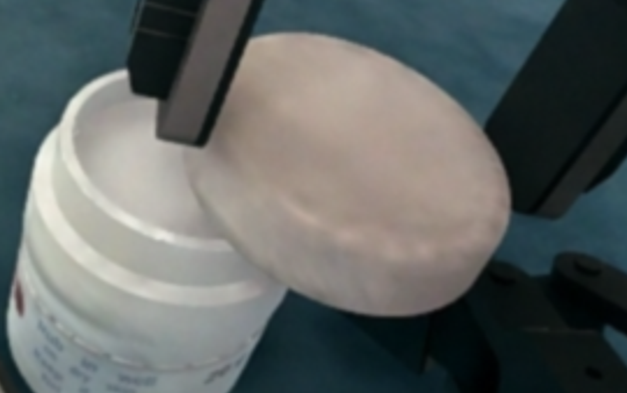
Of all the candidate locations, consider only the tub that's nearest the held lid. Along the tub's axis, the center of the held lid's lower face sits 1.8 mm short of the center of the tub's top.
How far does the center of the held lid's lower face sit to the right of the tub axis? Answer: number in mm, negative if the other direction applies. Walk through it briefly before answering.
Lower end at [337, 177], tub at [194, 146]
Gap along the axis ≈ 1.8 mm
Pushed straight on, it lands at [333, 185]
Its miss has a component of 142.8 px right
Scale that way ≈ 5.85 px/mm
Offset = 142.8 / 5.85 = 24.4 mm
Final answer: 24.4
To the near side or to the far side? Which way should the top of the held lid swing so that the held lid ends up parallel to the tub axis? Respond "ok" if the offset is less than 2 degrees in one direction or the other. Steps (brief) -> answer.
If it were straight, the held lid would be seen about 52° from end-on
It's seen about 52° from end-on
Its top leans 52 - 52 = 0°
Final answer: ok
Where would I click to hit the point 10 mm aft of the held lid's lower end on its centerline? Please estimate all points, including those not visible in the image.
[359, 135]
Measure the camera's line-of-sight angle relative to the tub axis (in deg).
50
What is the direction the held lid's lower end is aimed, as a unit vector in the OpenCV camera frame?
[-0.34, 0.79, 0.51]
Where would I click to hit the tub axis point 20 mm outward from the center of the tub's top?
[228, 51]
